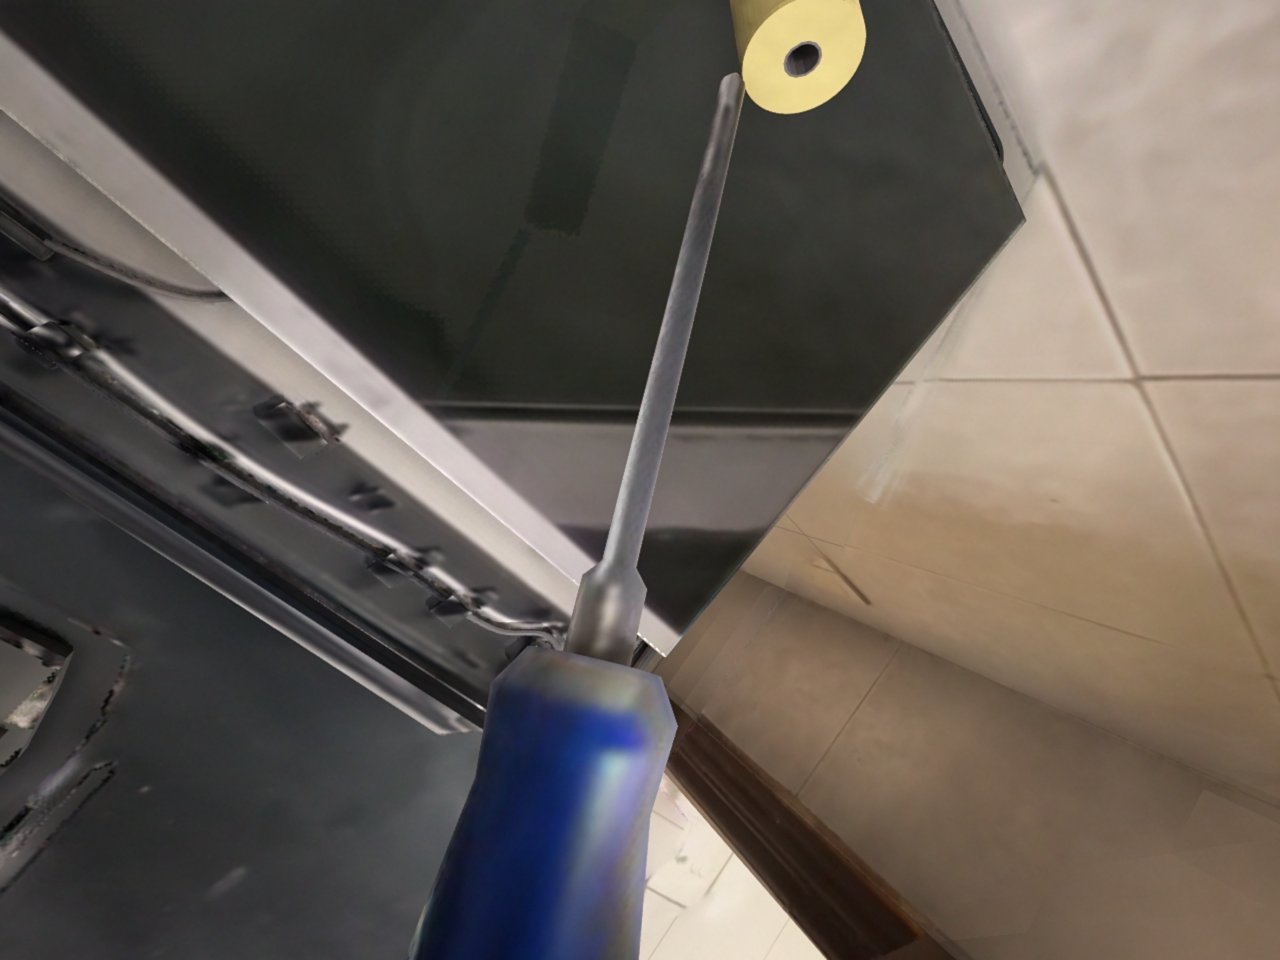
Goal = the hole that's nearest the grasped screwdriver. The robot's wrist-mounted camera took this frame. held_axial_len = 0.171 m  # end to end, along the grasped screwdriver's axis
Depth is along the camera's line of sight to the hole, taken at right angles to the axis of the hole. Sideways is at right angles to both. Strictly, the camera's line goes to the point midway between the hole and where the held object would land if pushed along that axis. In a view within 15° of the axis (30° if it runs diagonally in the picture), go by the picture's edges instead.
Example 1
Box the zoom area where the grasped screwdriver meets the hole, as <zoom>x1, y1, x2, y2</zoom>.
<zoom>600, 0, 830, 230</zoom>
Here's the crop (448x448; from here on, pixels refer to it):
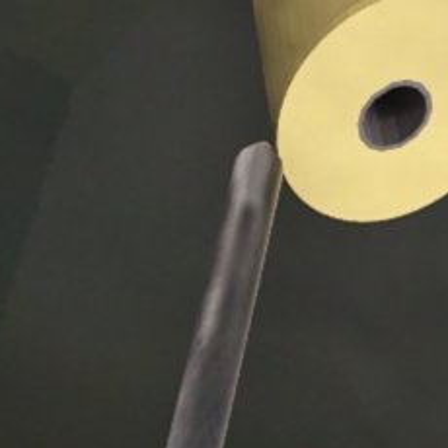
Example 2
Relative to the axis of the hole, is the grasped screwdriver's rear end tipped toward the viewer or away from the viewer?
toward
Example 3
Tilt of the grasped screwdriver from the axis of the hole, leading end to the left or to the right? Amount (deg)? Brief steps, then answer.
Leading end at (264, 141)
20 mm back along its center line: (221, 338)
If it were straight, that would be at (295, 345)
The difference has a component of 69.7 px to the left
At about 14.73 px/mm, that's 69.7 / 14.73 = 4.7 mm
Its rear end leans asin(4.7 / 20) = 14° that way, so its leading end points to the right
So: right, 14°
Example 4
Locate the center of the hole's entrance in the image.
(394, 116)
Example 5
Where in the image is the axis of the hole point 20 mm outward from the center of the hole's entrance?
(435, 320)
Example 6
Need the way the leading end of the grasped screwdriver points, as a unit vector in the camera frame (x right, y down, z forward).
[0.20, -0.92, 0.34]
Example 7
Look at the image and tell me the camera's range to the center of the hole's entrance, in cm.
11.2 cm
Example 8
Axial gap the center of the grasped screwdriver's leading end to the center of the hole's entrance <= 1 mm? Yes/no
yes
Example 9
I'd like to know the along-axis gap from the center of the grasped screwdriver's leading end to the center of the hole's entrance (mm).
0.8 mm
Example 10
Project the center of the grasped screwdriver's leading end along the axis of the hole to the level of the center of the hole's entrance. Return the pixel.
(263, 134)
